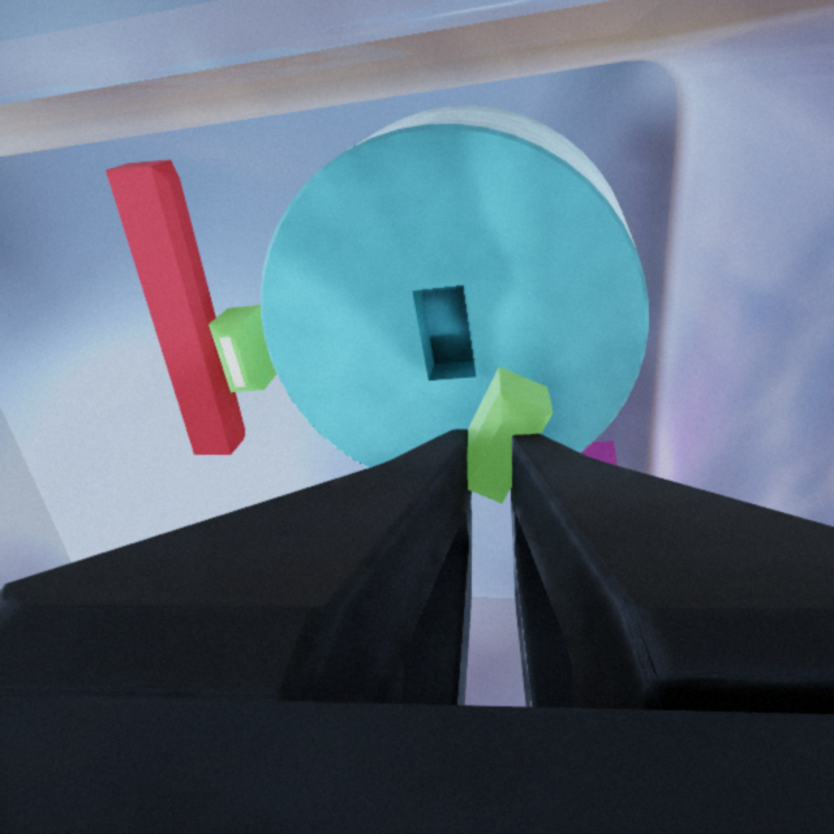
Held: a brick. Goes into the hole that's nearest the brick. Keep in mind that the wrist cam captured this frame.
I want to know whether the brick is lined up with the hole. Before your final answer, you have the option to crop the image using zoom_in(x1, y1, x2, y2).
zoom_in(390, 220, 700, 530)
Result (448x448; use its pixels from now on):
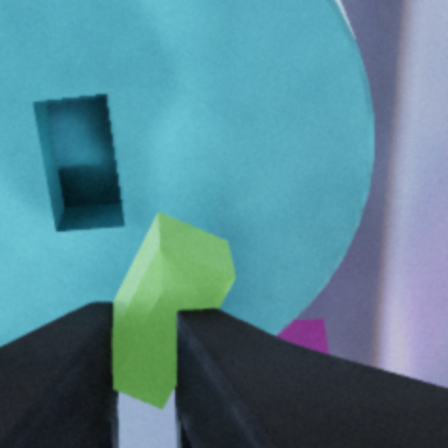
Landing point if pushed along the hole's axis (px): (167, 228)

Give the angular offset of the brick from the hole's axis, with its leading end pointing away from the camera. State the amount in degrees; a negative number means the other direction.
7

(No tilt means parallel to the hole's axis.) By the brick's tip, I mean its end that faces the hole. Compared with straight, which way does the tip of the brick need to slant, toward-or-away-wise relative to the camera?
Toward the camera

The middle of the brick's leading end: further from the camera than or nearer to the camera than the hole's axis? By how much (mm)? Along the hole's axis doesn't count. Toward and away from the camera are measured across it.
5 mm further

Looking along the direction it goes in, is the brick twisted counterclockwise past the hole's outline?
No.
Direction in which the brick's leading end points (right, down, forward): [0.10, -0.40, 0.91]
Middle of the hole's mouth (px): (80, 165)

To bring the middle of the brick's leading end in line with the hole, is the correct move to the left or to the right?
Left

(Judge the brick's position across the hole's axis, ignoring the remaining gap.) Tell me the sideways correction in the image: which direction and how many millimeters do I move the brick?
Left, 12 mm
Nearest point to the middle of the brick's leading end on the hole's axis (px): (60, 221)
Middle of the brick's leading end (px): (159, 290)
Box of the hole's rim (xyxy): [32, 93, 125, 232]
